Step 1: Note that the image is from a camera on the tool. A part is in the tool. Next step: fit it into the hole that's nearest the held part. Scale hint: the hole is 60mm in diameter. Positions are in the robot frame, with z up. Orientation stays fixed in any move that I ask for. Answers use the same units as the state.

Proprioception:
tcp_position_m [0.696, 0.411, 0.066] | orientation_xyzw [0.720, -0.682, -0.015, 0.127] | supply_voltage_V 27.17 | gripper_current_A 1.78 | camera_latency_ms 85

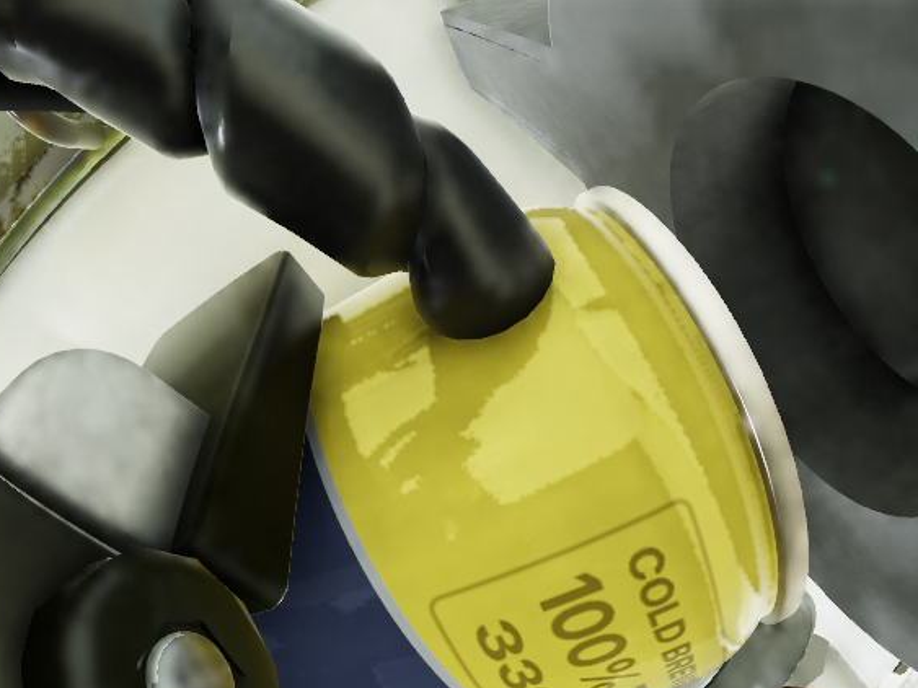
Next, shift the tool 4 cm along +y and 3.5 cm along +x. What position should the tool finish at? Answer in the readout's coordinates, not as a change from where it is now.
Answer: [0.731, 0.451, 0.066]
